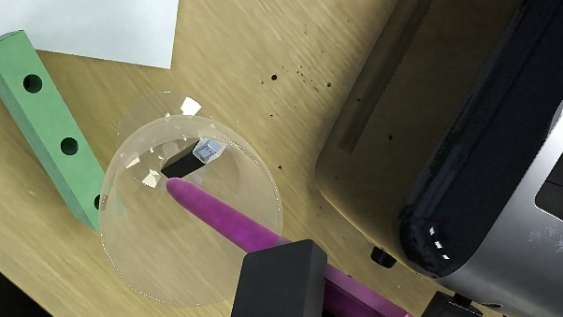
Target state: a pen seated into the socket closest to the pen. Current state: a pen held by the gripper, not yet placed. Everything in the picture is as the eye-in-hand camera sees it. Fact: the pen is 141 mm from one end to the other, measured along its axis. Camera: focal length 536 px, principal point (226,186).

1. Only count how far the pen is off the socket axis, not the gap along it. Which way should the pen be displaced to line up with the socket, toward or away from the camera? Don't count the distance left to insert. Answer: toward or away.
away
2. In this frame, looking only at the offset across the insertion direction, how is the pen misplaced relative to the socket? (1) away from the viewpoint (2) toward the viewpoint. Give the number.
2
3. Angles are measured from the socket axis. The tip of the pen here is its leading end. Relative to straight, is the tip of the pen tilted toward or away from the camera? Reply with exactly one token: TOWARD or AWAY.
AWAY
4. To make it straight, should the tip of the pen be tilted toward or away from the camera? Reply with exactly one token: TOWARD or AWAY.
TOWARD
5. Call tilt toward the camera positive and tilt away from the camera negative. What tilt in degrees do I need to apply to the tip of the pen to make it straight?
+2.5°
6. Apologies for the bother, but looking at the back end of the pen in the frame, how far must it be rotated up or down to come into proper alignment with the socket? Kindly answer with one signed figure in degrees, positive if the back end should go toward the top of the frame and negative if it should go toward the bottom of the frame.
+5.7°
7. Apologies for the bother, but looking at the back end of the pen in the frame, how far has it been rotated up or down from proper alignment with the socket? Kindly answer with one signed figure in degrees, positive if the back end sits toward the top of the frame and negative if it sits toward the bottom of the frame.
-5.7°
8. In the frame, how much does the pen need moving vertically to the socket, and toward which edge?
1.3 mm, toward the bottom edge
